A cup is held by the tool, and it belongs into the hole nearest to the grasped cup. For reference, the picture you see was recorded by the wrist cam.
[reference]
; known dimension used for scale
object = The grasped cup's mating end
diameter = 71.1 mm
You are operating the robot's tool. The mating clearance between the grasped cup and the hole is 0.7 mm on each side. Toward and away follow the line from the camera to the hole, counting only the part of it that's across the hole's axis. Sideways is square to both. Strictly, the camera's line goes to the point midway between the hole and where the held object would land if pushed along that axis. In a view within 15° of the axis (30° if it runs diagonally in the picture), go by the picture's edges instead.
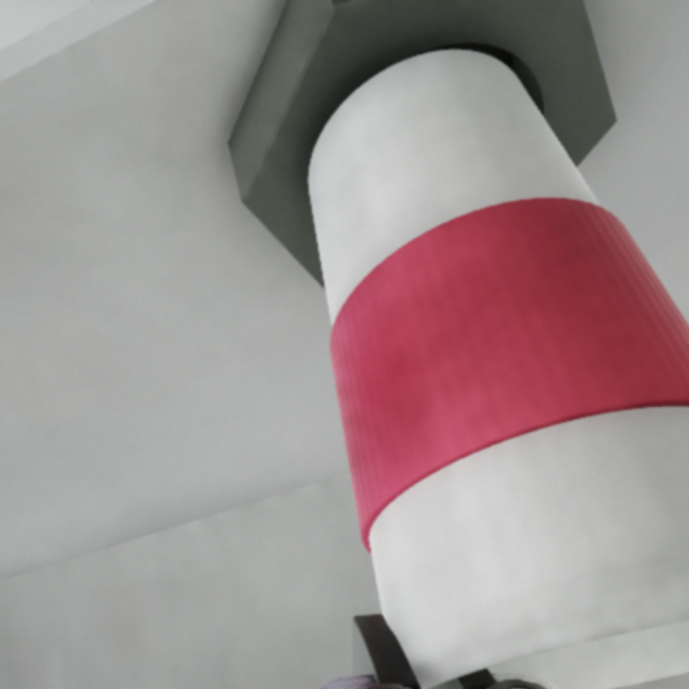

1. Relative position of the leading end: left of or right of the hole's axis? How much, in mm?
left, 2.7 mm
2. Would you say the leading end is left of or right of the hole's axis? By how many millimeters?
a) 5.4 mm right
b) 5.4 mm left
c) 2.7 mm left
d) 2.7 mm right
c
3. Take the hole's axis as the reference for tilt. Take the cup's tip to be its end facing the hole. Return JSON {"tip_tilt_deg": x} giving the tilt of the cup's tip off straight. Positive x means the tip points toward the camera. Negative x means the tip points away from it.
{"tip_tilt_deg": 3}
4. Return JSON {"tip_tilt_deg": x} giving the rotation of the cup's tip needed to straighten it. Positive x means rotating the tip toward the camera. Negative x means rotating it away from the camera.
{"tip_tilt_deg": -3}
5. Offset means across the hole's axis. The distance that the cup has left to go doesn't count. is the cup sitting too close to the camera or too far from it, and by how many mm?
too close to the camera, 7.4 mm
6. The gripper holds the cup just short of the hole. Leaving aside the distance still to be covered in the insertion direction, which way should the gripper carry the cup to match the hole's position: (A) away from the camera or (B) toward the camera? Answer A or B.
A
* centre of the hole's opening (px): (427, 162)
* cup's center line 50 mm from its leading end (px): (459, 278)
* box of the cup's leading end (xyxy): [308, 47, 526, 240]
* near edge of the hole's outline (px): (386, 70)
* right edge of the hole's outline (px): (542, 94)
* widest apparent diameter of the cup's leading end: 242 px
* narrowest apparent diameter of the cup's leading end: 164 px
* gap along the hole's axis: 3.4 mm
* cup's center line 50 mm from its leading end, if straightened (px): (463, 269)
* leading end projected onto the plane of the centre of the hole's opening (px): (411, 150)
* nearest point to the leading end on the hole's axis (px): (430, 169)
